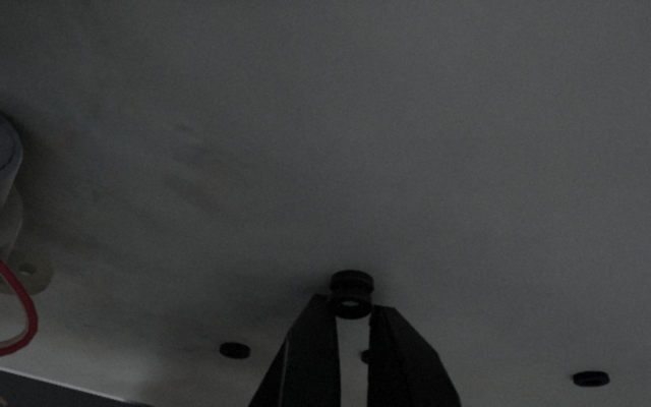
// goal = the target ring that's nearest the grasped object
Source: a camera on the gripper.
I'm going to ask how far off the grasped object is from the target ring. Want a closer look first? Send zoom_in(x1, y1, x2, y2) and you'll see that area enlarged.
zoom_in(290, 230, 400, 340)
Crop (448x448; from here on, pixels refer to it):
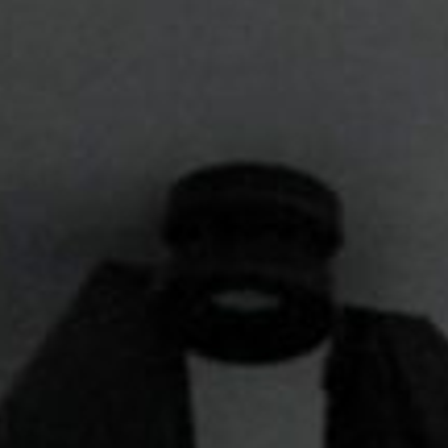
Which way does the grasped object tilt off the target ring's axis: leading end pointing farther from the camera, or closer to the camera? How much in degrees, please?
Farther, 7 degrees
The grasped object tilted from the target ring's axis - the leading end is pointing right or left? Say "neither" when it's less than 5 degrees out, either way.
neither
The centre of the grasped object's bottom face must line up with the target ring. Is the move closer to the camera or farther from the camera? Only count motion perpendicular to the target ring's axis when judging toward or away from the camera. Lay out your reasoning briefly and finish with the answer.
Leading end at (246, 284), target ring at (251, 240)
Gap along the axis ≈ 1.7 mm
Pushed straight on, it lands at (247, 253)
Its miss has a component of 13.7 px farther from the camera
Scale that way ≈ 8.73 px/mm
Offset = 13.7 / 8.73 = 1.6 mm
=> Closer
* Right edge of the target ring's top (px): (343, 245)
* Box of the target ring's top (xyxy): [161, 196, 343, 280]
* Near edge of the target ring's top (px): (253, 196)
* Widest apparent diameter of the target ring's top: 182 px
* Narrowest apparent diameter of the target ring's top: 84 px
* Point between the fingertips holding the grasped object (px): (234, 296)
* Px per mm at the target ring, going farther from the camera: 8.8
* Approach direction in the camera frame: [0.08, -0.78, 0.62]
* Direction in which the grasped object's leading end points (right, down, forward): [0.06, -0.71, 0.71]
